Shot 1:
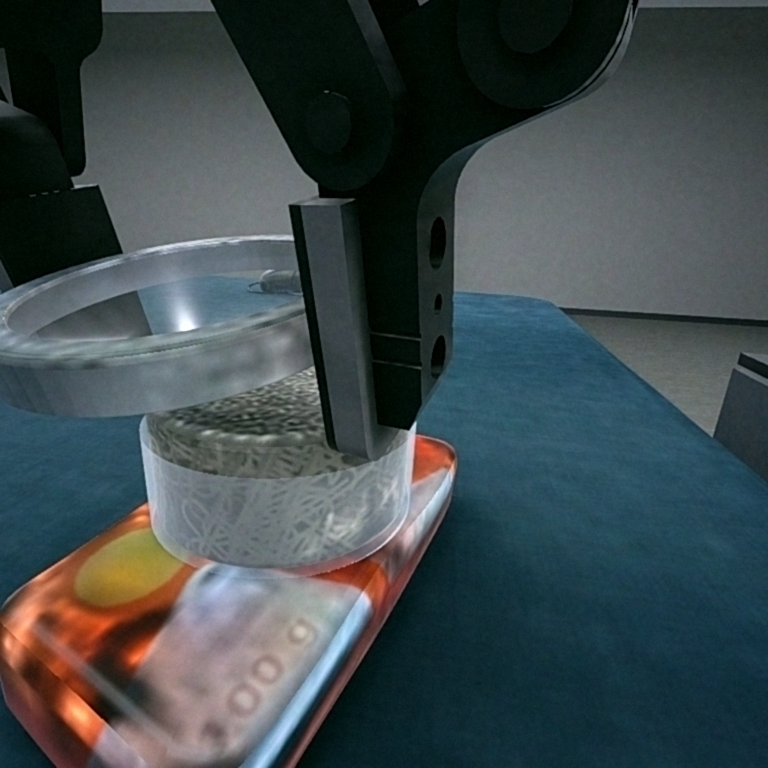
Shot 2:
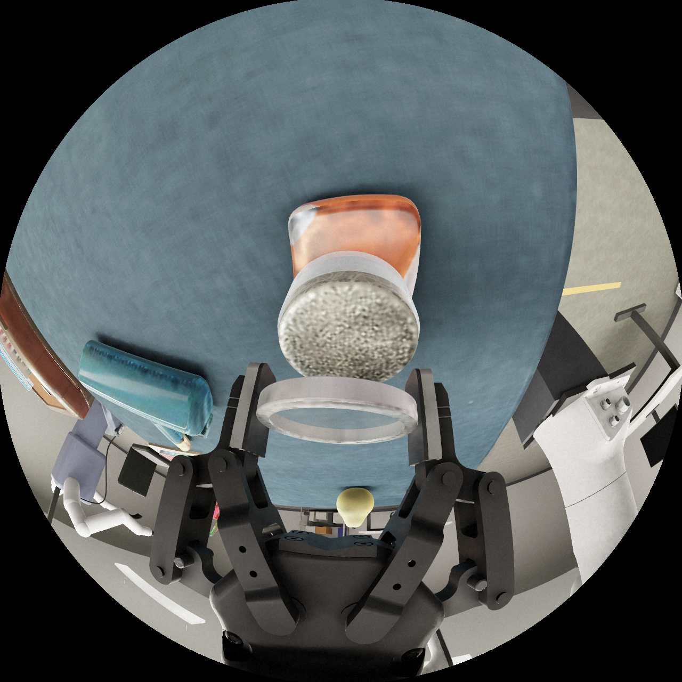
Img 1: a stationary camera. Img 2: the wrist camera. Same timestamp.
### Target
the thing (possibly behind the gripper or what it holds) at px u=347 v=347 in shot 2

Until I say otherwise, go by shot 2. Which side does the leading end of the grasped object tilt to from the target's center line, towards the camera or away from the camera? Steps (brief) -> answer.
If it were straight, the grasped object would be seen about 58° from end-on
It's seen about 72° from end-on
Its tail end leans 72 - 58 = 14° away from the camera, so its leading end points towards the camera
Answer: Towards

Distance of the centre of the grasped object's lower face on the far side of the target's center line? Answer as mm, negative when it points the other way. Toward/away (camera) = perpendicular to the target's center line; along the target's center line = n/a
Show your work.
Shot 2: leading end at (337, 410), target at (347, 347)
Shot 1: leading end at (201, 319), target at (284, 385)
Let g be the gap along the axis, d the offset away from shot 2's camera, and s the offset to the right in shot 2
s ≈ -3.1 mm
In shot 2 it looks 25.4 mm out along the axis: 0.68 g + 0.73 d + 0.02 s = 25.4
In shot 1 it looks 12.2 mm out along the axis: 0.95 g - 0.25 d - 0.2 s = 12.2
Solving: g = 17.2 mm, d = 18.9 mm
Answer: 18.9

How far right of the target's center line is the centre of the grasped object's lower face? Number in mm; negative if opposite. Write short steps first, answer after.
Leading end at (337, 410), target at (347, 347)
Gap along the axis ≈ 17.2 mm
Pushed straight on, it lands at (339, 378)
Its miss has a component of 7.3 px left
Scale that way ≈ 2.39 px/mm
Offset = 7.3 / 2.39 = 3.1 mm
Answer: -3.1

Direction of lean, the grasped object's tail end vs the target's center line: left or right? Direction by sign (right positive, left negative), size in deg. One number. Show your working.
Leading end at (337, 410)
10 mm back along its center line: (336, 434)
If it were straight, that would be at (336, 433)
The difference has a component of 0.3 px left
At about 2.63 px/mm, that's 0.3 / 2.63 = 0.1 mm
Its tail end leans asin(0.1 / 10) = 1° that way, so its leading end points right
Answer: -1

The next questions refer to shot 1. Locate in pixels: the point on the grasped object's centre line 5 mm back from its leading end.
(194, 292)

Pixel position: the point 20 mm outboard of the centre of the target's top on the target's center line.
(282, 294)

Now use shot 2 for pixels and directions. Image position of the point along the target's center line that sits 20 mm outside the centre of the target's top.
(346, 388)

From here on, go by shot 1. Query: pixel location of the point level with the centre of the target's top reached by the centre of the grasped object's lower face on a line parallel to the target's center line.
(209, 409)
